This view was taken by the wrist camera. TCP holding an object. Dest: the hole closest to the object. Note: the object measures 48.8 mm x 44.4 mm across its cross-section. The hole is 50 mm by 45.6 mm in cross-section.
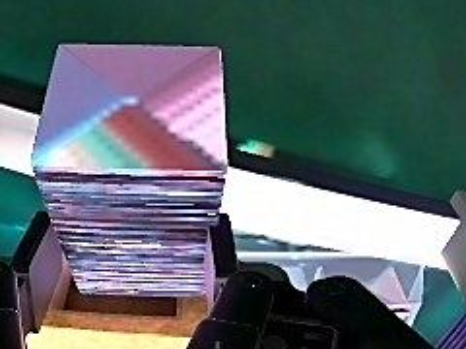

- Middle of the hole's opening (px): (117, 273)
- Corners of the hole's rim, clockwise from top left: (68, 234), (178, 240), (176, 317), (46, 308)
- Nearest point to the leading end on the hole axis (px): (115, 251)
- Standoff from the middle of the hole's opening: 12.2 mm
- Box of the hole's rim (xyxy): [46, 234, 178, 317]
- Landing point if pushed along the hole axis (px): (144, 266)
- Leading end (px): (143, 245)

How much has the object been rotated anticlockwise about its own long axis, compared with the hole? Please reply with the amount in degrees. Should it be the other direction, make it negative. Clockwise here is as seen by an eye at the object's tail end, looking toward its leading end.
1

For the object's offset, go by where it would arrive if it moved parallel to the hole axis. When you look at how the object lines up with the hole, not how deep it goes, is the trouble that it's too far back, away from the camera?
Yes

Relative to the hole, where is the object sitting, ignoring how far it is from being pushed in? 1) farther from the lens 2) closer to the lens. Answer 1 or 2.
1

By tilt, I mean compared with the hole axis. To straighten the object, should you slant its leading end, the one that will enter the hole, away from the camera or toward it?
toward

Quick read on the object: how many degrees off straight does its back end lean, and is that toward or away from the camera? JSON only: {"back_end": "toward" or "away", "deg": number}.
{"back_end": "toward", "deg": 23}
